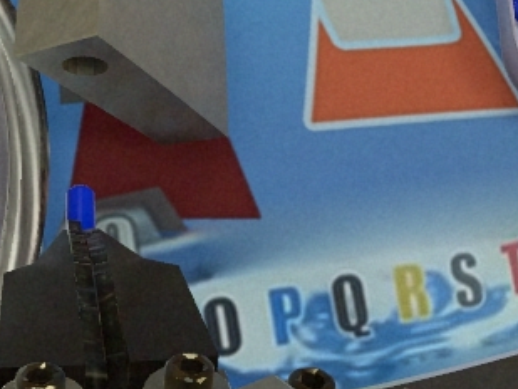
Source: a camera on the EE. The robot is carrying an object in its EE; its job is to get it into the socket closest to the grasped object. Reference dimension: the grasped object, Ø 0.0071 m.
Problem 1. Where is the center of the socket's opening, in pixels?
x=85, y=66
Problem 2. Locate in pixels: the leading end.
x=80, y=188
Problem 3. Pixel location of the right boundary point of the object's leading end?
x=94, y=188
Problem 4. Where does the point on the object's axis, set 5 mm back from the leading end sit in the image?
x=80, y=209
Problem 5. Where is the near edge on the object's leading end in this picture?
x=80, y=182
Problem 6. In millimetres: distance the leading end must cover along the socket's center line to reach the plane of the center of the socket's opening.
27.7 mm
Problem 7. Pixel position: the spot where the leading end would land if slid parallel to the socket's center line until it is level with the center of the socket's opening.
x=85, y=70
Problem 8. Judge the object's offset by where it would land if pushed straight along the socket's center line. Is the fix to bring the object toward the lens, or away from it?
Toward the lens, 2.2 mm.
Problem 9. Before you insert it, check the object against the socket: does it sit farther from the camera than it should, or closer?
Farther
